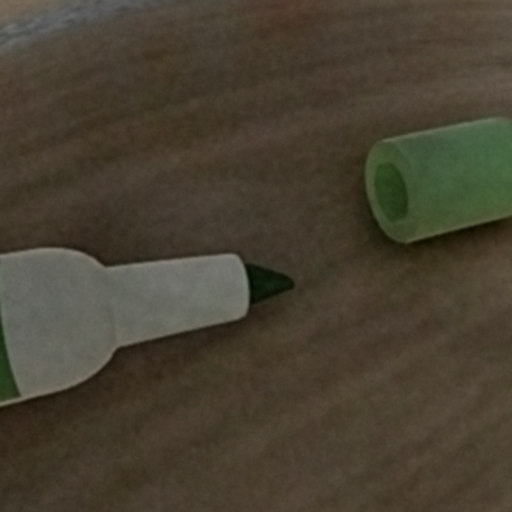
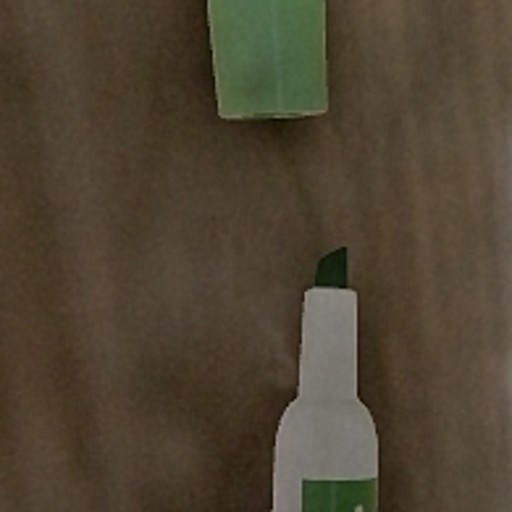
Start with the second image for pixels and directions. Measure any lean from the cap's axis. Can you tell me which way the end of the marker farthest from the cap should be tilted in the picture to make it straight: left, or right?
Right

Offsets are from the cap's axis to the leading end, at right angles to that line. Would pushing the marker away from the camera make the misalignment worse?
Yes

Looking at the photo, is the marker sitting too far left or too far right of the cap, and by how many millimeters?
Too far right, 8.4 mm

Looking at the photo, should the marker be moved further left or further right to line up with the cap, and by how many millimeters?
Further left, 8.4 mm

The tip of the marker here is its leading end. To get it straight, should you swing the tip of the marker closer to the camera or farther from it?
closer

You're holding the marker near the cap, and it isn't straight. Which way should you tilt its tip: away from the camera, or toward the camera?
toward

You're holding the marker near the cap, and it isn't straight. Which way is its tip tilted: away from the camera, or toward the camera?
away
